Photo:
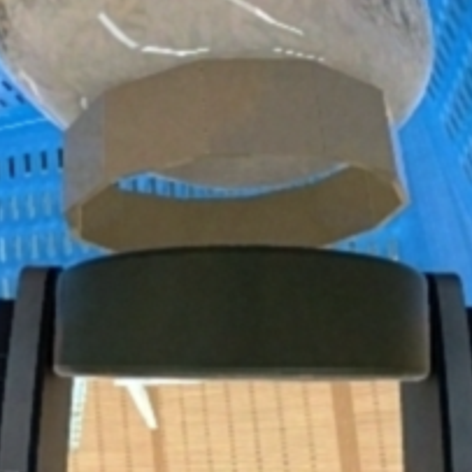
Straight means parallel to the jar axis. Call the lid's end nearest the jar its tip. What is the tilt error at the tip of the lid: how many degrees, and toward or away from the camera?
2° toward the camera
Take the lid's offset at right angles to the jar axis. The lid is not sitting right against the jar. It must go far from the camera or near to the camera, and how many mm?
Near to the camera, by 8 mm.
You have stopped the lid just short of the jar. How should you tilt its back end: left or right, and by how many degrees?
Right, 5°
